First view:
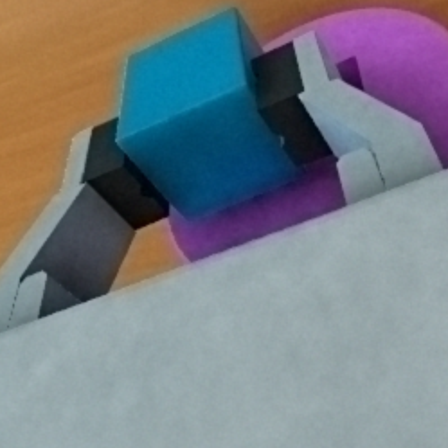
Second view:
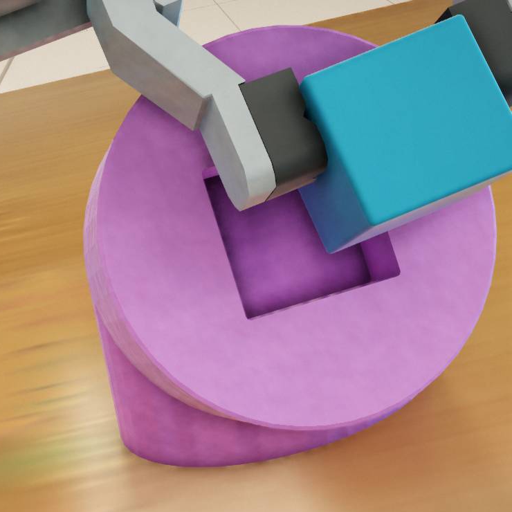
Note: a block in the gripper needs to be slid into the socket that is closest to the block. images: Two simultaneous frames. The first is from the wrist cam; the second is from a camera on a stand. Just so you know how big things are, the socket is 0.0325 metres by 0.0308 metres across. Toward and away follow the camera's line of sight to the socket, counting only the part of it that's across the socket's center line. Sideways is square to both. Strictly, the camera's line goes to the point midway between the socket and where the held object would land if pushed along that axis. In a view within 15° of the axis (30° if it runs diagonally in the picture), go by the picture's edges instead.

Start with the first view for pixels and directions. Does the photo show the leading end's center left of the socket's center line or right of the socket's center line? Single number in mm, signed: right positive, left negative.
-15.7

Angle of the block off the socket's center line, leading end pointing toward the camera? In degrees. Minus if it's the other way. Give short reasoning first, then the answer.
Leading end at (240, 152)
20 mm back along its center line: (199, 95)
If it were straight, that would be at (192, 93)
The difference has a component of 5.0 px toward the camera
At about 2.33 px/mm, that's 5.0 / 2.33 = 2.1 mm
Its rear end leans asin(2.1 / 20) = 6° that way, so its leading end points away from the camera
Answer: -6

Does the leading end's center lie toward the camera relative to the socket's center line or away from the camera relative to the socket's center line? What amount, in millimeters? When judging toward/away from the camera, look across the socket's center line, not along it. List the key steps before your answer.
The first view: leading end at (240, 152), socket at (302, 122)
The second view: leading end at (366, 163), socket at (301, 222)
Let g be the gap along the axis, d the offset away from the first view's camera, and s the offset to the right in the first view
s ≈ -15.7 mm
In the first view it looks 3.1 mm out along the axis: 0.79 g + 0.62 d + 0.04 s = 3.1
In the second view it looks -5.0 mm across the axis (down is positive): 0.95 d + 0.3 s = -5.0
Solving: g = 5.0 mm, d = -0.3 mm
Answer: toward, 0.3 mm

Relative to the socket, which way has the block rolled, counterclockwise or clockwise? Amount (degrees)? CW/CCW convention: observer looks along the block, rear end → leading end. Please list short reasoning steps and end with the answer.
Across its leading end, its midline runs from (186, 175) to (297, 128)
Matched to the socket, that would run from (186, 170) to (298, 133)
So it's rolled about 6° counterclockwise
Answer: counterclockwise, 6 degrees
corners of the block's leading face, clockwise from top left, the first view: (186, 132), (287, 88), (309, 176), (187, 225)
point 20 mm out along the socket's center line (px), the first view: (259, 63)
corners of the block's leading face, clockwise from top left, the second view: (269, 129), (404, 74), (465, 199), (327, 256)
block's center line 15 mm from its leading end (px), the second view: (391, 141)
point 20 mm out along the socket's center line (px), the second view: (340, 204)
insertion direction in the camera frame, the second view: [-0.08, 0.10, 0.99]
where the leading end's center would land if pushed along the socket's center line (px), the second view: (356, 169)
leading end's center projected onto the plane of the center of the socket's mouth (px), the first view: (252, 165)

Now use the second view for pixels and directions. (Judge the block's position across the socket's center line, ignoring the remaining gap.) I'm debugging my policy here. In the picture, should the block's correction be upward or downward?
Downward

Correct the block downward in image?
Yes

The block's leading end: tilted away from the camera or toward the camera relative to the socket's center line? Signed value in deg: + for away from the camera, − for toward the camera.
5

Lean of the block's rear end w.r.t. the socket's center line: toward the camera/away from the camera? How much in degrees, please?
toward, 5 degrees

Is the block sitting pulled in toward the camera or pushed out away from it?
Pushed out away from the camera, 15.0 mm.

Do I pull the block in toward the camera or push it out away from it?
Pull it in toward the camera, 15.0 mm.
